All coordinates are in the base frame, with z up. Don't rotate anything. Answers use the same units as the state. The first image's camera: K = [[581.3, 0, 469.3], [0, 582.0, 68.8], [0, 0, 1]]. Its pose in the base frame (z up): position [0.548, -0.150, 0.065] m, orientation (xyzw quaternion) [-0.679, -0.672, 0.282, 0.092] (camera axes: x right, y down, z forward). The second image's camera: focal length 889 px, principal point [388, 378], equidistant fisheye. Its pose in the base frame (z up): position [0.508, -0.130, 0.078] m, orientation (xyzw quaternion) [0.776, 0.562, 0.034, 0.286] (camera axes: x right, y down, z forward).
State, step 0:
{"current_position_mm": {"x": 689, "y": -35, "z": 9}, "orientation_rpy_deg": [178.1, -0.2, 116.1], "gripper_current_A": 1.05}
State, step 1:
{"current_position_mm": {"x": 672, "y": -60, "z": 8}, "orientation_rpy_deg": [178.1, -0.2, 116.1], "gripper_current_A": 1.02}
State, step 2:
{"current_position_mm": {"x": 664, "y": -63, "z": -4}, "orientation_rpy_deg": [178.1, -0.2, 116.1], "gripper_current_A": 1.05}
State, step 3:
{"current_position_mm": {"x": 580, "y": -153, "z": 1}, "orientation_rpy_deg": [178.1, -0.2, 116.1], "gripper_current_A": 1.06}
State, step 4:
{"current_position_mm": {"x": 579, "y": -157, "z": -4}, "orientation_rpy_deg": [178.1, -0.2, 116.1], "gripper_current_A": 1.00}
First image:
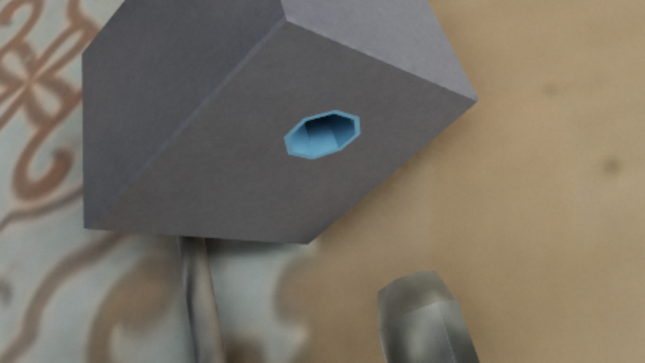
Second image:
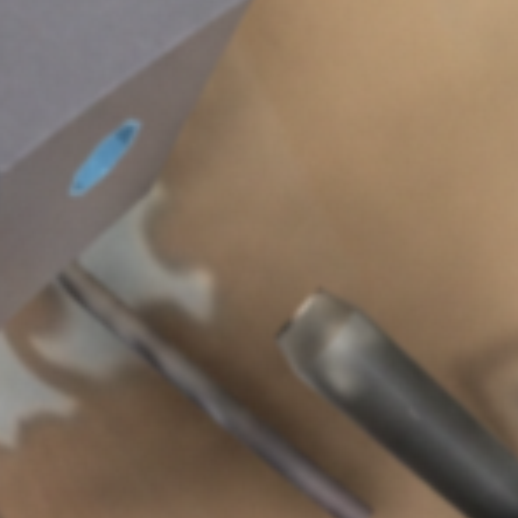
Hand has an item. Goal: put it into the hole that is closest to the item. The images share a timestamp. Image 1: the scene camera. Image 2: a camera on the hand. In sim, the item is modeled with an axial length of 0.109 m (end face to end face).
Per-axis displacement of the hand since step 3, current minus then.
{"x": -1, "y": -4, "z": -5}
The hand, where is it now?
{"x": 579, "y": -157, "z": -4}
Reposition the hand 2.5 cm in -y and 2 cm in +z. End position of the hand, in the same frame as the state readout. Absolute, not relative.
{"x": 579, "y": -182, "z": 16}
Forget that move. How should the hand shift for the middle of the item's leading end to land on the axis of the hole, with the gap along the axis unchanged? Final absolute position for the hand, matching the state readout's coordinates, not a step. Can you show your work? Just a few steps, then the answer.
Now at {"x": 579, "y": -157, "z": -4}
Move by {"x": 3, "y": -6, "z": -7}
x: 579 + 3 = 582
y: -157 - 6 = -163
z: -4 - 7 = -11
Final answer: {"x": 582, "y": -163, "z": -11}
